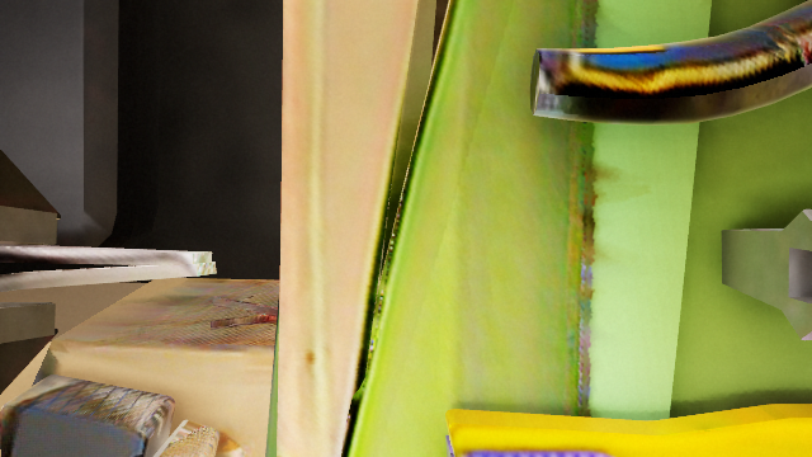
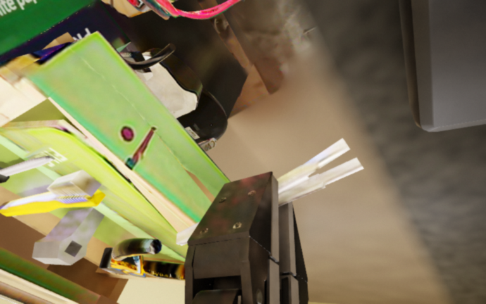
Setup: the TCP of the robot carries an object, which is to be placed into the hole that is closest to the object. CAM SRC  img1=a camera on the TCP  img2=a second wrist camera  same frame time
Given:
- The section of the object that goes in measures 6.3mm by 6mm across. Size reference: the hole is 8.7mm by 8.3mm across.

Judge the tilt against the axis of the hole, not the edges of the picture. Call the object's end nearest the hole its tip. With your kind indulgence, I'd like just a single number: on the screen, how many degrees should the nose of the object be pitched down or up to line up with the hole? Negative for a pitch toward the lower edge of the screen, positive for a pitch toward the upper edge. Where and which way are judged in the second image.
+19°

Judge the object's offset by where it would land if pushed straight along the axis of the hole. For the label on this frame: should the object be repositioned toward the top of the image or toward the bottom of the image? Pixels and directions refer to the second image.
Bottom

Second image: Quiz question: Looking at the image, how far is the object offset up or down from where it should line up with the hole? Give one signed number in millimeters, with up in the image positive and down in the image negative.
+4.0 mm

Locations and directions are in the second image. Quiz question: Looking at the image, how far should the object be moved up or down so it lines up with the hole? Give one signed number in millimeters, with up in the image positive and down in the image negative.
-4.0 mm

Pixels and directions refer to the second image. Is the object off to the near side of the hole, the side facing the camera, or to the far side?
far

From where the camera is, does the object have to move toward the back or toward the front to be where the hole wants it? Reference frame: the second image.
front

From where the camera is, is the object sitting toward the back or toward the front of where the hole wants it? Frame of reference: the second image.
back

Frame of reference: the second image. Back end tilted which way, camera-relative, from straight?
Away from the camera.
